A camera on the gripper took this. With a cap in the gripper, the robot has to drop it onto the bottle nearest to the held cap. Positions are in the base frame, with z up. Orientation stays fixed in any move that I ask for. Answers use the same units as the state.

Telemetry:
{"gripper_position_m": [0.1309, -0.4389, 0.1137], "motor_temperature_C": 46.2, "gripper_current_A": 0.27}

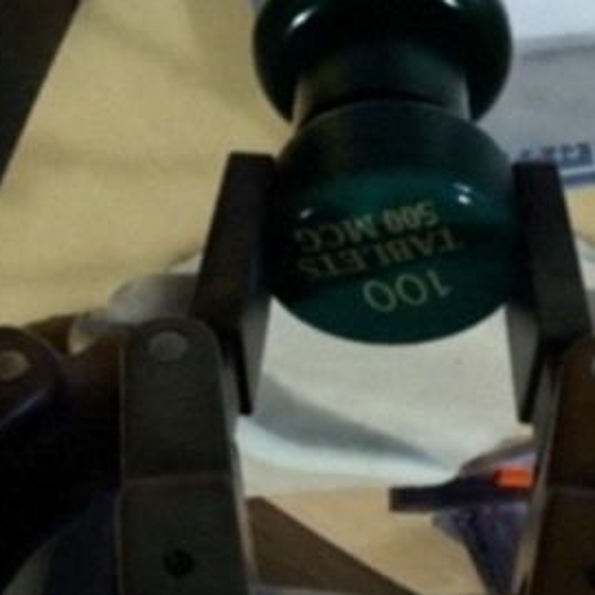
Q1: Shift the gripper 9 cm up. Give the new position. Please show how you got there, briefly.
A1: Now at [0.1309, -0.4389, 0.1137]
Move by [0.0000, 0.0000, 0.0900]
x: 0.1309 + 0.0000 = 0.1309
y: -0.4389 + 0.0000 = -0.4389
z: 0.1137 + 0.0900 = 0.2037
Final answer: [0.1309, -0.4389, 0.2037]
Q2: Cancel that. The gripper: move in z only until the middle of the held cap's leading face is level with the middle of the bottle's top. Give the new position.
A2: [0.1309, -0.4389, 0.1055]
